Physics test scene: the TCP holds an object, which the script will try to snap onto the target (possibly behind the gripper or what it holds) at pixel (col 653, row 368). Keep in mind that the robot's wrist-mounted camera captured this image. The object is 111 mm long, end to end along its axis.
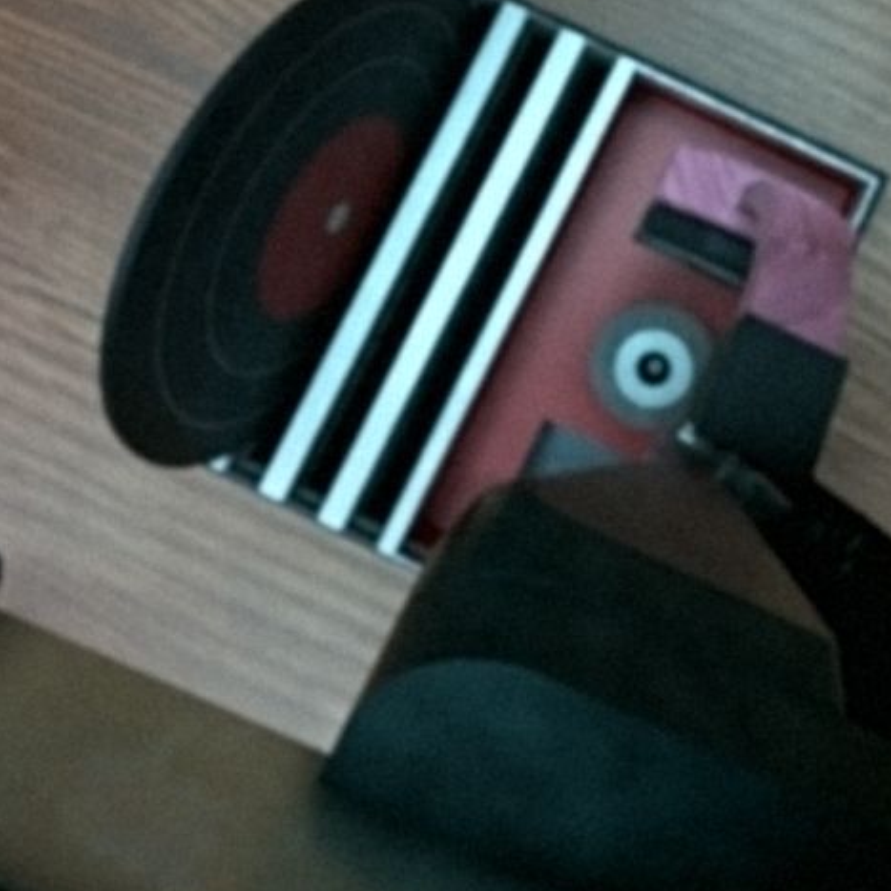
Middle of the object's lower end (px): (653, 385)
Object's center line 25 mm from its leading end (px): (662, 403)
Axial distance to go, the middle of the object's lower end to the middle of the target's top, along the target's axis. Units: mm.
Hard to tell from nearly end-on: roughly 22 to 49 mm. A look from the side would help.
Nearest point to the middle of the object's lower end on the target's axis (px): (652, 386)
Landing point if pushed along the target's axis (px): (653, 368)
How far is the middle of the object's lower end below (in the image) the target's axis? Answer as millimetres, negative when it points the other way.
0
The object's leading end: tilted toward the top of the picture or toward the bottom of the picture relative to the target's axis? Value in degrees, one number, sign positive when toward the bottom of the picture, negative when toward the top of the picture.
-1
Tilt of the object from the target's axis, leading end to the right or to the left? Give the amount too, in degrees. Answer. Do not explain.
5° left
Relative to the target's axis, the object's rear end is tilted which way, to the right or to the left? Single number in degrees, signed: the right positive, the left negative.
+5
